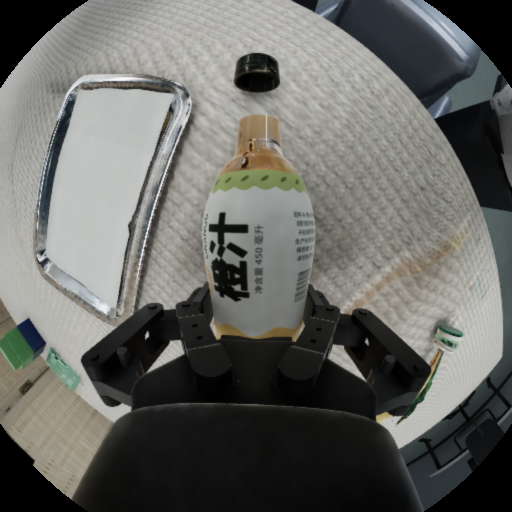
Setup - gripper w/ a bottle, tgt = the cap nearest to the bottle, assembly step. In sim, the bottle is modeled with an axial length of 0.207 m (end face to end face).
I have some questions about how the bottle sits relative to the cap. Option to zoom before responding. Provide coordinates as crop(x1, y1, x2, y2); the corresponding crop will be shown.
crop(120, 50, 390, 320)
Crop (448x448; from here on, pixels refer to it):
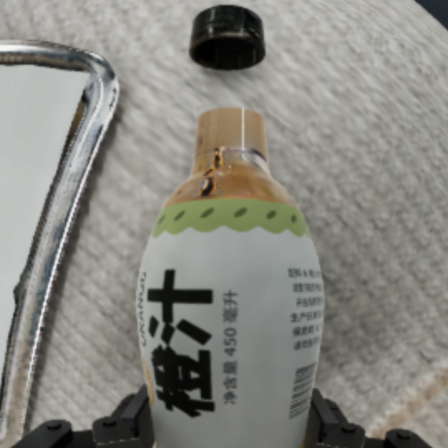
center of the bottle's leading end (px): (230, 121)
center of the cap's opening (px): (227, 54)
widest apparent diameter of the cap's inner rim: 69 px
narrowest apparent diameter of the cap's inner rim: 32 px
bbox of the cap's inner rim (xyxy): [192, 37, 261, 69]
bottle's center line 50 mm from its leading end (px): (230, 244)
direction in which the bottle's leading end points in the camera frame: [0.00, -0.98, -0.19]
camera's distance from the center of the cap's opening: 16.1 cm
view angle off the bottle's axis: 65°
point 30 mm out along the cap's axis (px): (226, 115)
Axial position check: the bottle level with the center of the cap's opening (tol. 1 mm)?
no
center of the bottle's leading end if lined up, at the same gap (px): (226, 123)
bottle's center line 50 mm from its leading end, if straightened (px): (228, 245)
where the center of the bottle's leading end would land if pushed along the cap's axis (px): (231, 52)
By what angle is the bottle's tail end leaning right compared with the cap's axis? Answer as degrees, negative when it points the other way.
1
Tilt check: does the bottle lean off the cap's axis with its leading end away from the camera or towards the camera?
away
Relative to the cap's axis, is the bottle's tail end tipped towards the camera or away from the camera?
towards
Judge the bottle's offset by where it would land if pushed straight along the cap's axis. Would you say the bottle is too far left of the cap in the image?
No
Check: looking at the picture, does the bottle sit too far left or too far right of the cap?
Too far right
